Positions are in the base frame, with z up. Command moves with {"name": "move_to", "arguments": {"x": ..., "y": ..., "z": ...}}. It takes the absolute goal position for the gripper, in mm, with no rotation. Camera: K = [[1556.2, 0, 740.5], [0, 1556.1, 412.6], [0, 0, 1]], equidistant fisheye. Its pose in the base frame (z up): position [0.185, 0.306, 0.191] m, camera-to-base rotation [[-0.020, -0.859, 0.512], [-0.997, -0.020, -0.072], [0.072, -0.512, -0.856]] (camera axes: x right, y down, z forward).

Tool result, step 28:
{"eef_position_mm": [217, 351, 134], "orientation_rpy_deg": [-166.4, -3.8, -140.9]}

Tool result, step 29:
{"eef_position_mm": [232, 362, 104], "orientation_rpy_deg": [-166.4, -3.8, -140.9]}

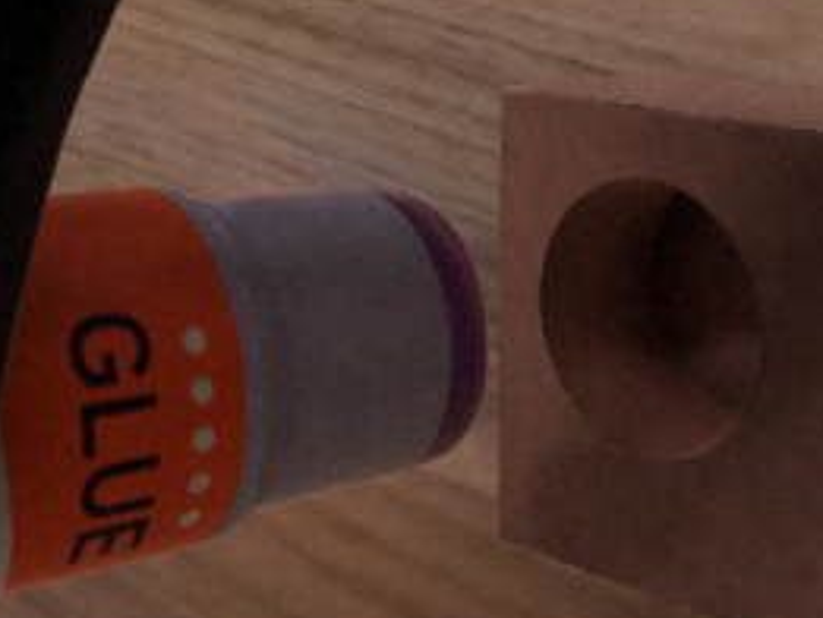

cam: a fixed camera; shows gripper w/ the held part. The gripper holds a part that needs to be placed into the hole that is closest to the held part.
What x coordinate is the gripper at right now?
232 mm
